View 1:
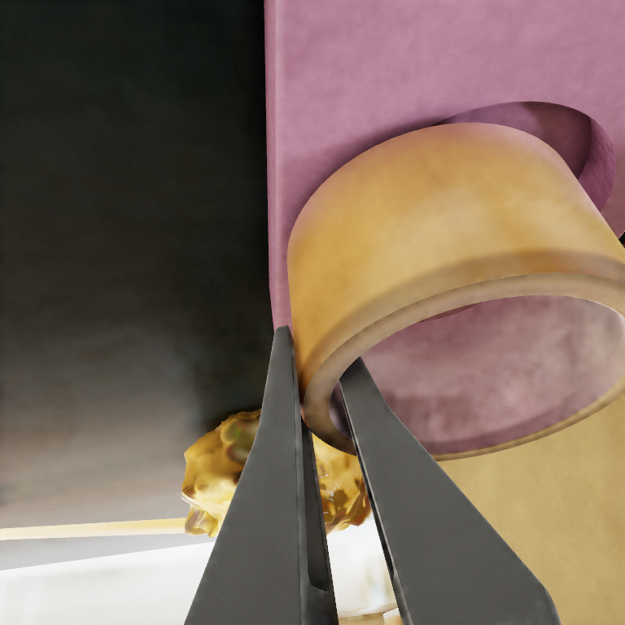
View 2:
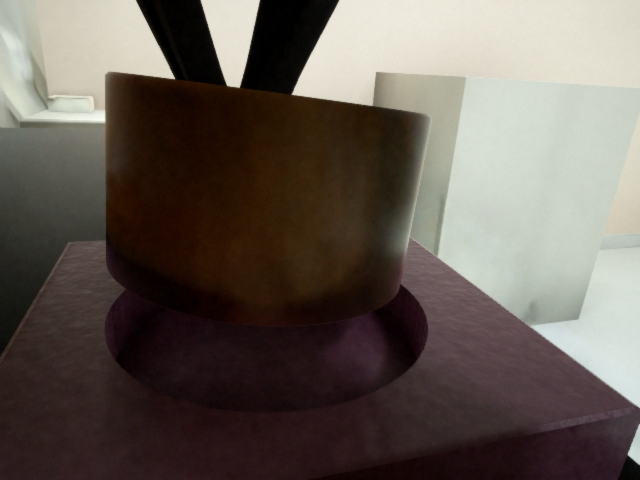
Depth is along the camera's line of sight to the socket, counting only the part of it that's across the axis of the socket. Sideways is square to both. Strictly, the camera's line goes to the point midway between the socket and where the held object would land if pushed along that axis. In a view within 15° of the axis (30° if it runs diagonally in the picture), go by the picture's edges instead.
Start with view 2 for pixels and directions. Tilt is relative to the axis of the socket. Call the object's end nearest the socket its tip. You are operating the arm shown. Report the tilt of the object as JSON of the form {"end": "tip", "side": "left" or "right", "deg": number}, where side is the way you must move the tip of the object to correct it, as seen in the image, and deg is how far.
{"end": "tip", "side": "right", "deg": 4}
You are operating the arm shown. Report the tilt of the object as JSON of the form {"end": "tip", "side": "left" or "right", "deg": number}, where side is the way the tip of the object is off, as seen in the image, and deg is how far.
{"end": "tip", "side": "left", "deg": 4}
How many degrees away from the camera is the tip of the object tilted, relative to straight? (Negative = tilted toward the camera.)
-3°
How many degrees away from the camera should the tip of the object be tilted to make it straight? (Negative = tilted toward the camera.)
3°
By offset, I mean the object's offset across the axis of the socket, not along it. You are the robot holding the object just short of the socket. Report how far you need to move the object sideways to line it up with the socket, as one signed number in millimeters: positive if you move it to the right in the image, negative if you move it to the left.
+3.8 mm
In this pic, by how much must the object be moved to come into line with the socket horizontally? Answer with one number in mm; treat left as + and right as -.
-3.8 mm
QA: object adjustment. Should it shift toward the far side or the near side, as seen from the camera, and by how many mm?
Near side, 13.7 mm
